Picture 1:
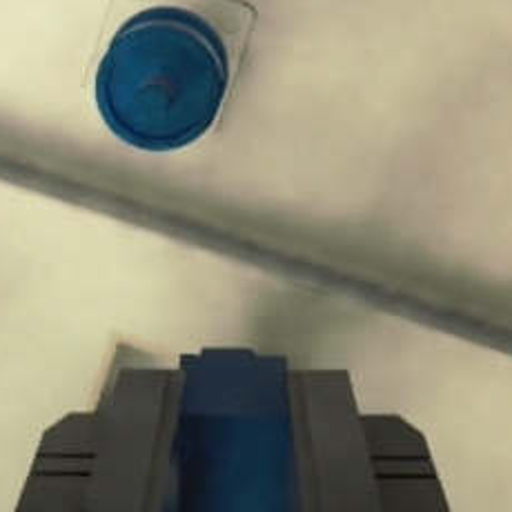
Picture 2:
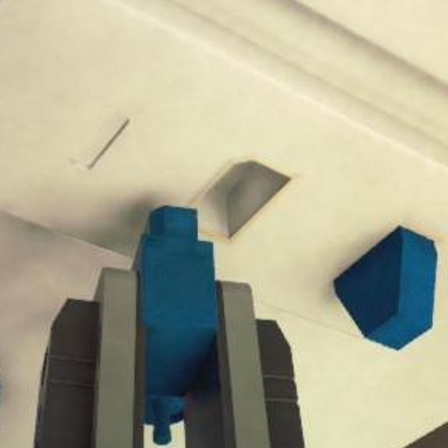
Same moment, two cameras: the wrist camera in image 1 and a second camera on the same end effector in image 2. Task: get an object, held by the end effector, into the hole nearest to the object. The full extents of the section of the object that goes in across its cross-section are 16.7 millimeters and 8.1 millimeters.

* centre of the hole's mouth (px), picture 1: (136, 429)
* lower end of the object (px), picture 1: (234, 414)
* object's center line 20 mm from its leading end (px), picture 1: (234, 488)
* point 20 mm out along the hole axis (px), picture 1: (123, 502)
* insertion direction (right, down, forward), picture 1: [0.02, -0.18, 0.98]
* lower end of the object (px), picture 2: (164, 236)
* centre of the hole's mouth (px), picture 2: (234, 200)
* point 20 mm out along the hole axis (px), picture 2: (242, 289)
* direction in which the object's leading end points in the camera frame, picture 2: [-0.05, -0.76, 0.65]
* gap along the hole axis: 6.5 mm
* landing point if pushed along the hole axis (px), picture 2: (163, 208)
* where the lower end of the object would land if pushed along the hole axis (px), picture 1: (234, 394)
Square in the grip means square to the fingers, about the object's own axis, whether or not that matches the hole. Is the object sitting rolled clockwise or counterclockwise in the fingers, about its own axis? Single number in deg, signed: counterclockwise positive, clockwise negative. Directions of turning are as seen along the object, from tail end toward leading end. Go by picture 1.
0
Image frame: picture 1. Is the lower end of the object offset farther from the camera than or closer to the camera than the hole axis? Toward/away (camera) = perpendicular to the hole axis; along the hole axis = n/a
closer
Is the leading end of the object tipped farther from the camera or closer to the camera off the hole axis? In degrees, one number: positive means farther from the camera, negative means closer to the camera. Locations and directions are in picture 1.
0
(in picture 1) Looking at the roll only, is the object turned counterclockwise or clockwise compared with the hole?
counterclockwise
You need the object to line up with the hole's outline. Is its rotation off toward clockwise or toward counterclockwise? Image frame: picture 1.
It's off toward counterclockwise.
